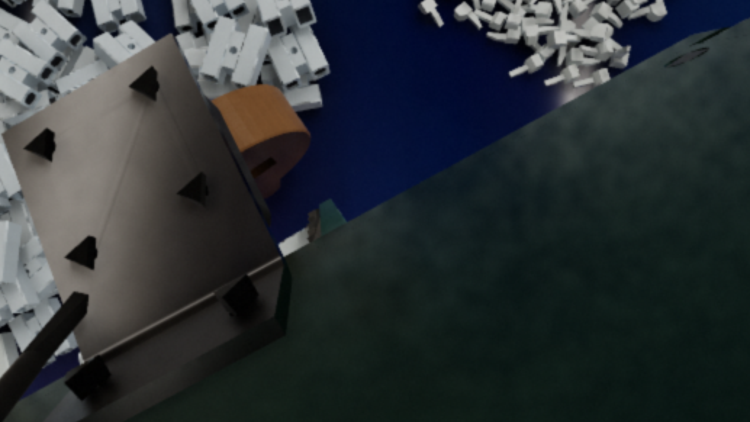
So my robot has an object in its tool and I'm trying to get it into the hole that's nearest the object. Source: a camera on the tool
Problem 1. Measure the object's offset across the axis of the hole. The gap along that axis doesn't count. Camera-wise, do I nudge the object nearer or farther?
nearer

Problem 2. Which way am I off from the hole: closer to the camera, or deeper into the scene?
Deeper into the scene.

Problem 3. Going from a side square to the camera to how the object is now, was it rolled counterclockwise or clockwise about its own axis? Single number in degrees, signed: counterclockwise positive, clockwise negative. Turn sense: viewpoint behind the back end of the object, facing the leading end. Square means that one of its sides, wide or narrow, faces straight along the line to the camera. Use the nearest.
+9

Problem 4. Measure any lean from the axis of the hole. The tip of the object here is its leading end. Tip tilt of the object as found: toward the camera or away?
As found, the tip is tilted 7° away from the camera.

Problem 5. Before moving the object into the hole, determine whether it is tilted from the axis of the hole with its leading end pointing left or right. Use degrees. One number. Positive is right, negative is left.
+5

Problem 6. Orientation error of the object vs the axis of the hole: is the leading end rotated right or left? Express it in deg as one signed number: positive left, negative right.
-5

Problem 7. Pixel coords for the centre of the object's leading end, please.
(292, 238)

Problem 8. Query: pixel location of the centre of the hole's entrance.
(245, 179)

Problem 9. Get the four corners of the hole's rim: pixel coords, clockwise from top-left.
(212, 197), (270, 156), (277, 162), (221, 201)

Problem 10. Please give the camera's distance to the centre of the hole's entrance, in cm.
17.6 cm

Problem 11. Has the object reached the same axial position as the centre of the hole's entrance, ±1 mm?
No

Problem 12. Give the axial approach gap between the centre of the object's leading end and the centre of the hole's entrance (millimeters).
22.6 mm

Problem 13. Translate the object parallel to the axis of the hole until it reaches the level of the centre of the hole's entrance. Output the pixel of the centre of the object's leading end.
(254, 179)
